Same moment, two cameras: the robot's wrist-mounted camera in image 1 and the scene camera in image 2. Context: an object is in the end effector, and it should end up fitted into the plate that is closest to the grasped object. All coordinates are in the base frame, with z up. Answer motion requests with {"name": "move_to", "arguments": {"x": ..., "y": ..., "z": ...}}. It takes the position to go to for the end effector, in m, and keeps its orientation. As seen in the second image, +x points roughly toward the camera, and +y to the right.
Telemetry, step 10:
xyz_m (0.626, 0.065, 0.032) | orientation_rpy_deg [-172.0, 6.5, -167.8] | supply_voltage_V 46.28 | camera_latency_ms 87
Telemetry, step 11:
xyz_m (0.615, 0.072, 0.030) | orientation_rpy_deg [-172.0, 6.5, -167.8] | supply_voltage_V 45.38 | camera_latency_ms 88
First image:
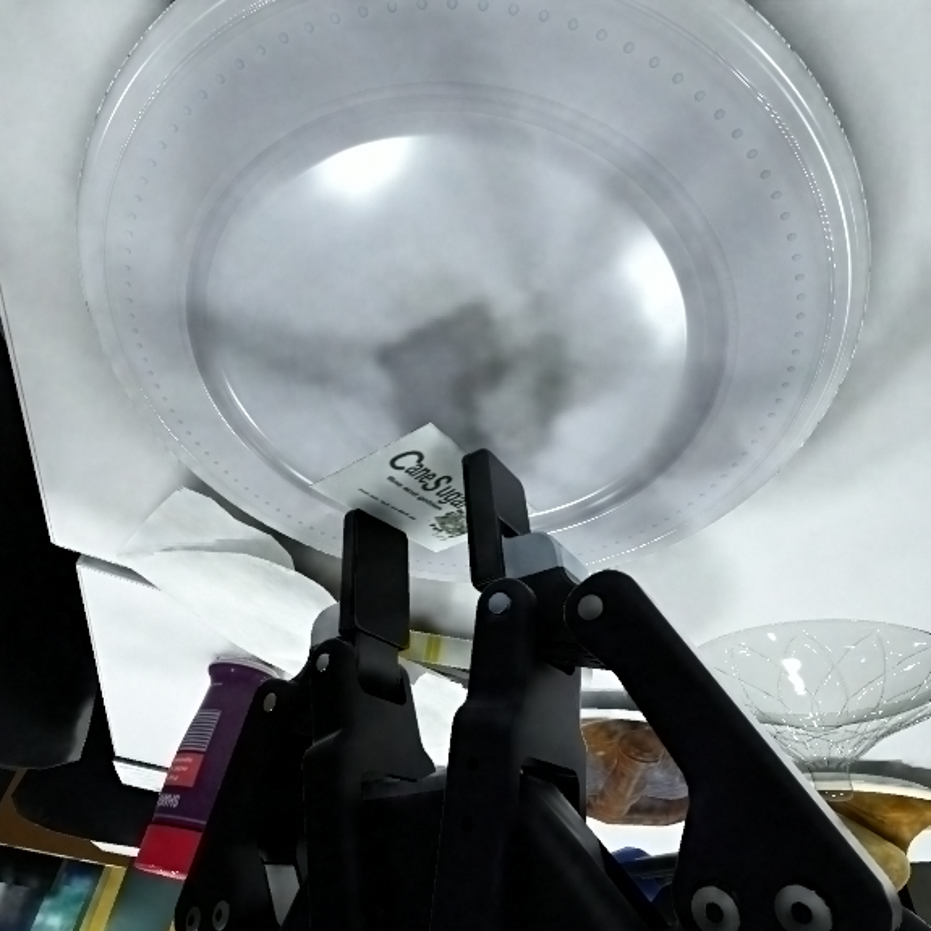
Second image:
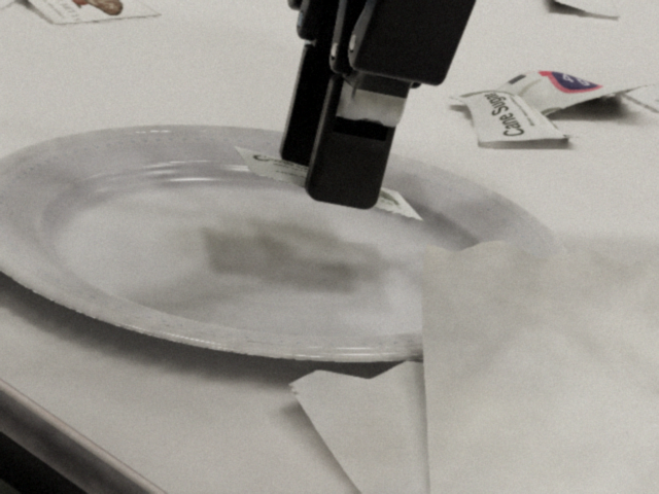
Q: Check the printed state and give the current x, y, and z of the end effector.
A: (0.615, 0.072, 0.030)
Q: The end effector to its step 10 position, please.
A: {"name": "move_to", "arguments": {"x": 0.626, "y": 0.065, "z": 0.032}}
